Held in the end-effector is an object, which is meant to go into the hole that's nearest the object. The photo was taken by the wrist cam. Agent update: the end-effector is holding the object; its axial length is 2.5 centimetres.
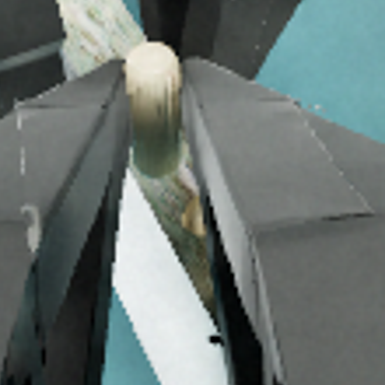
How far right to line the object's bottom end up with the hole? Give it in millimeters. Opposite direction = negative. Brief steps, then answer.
Leading end at [157, 165], hole at [206, 214]
Gap along the axis ≈ 9.8 mm
Pushed straight in, it lands at [159, 204]
Its miss has a component of 47.1 px left
Scale that way ≈ 6.1 px/mm
Offset = 47.1 / 6.1 = 7.7 mm
Answer: 7.7
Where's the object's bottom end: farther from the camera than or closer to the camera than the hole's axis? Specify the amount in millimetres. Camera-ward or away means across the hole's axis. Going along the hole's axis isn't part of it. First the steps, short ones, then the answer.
Leading end at [157, 165], hole at [206, 214]
Gap along the axis ≈ 9.8 mm
Pushed straight in, it lands at [159, 204]
Its miss has a component of 11.9 px farther from the camera
Scale that way ≈ 4.92 px/mm
Offset = 11.9 / 4.92 = 2.4 mm
Answer: 2.4 mm farther
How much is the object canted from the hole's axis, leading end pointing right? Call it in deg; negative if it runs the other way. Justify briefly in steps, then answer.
Leading end at [157, 165]
20 mm back along its center line: [152, 78]
If it were straight, that would be at [153, 76]
The difference has a component of 0.5 px left
At about 6.81 px/mm, that's 0.5 / 6.81 = 0.1 mm
Its tail end leans asin(0.1 / 20) = 0° that way
Answer: 0
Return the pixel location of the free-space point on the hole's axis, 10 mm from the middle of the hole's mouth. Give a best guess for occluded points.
[206, 175]
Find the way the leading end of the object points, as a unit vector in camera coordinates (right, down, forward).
[0.03, 0.74, 0.67]
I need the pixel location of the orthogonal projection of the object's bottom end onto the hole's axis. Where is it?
[206, 176]
